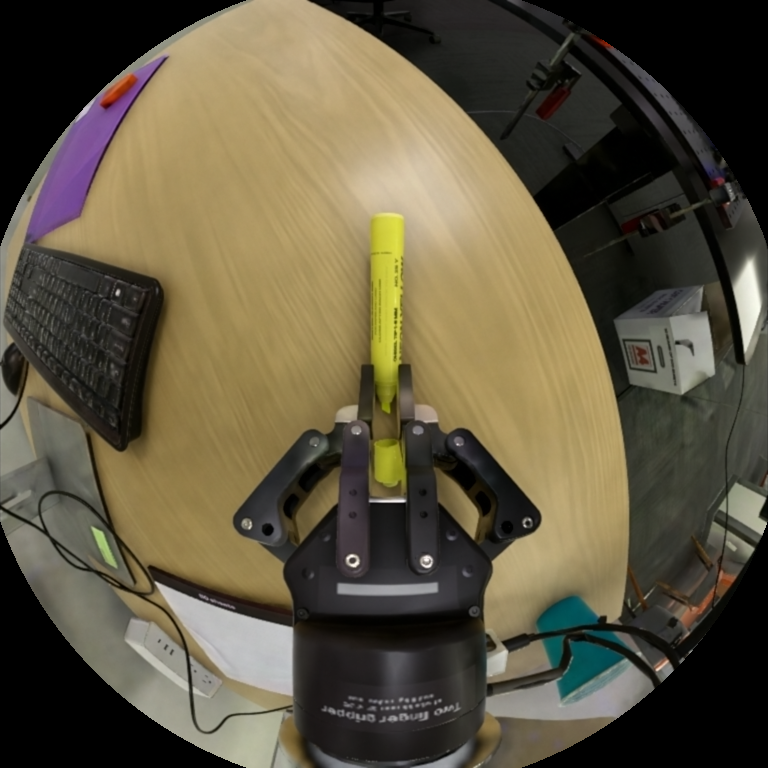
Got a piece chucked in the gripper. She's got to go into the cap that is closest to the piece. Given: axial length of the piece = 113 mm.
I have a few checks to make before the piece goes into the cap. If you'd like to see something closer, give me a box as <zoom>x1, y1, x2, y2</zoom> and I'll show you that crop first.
<zoom>350, 380, 460, 490</zoom>
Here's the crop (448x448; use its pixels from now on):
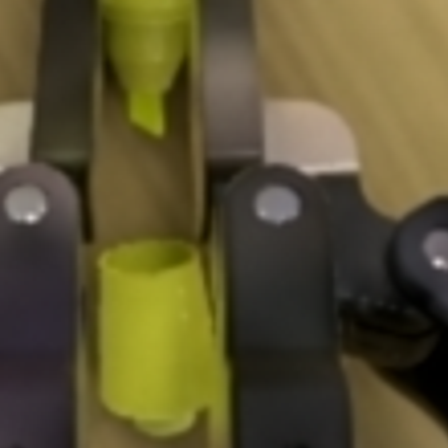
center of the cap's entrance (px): (149, 257)
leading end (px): (151, 132)
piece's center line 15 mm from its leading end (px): (153, 37)
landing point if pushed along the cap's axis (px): (162, 244)
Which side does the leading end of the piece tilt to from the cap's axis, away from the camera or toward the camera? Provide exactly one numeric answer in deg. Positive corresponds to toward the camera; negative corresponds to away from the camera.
-12
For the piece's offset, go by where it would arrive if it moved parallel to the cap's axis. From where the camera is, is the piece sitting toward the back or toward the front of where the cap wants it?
back
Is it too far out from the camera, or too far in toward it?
Too far out from the camera, 5.2 mm.
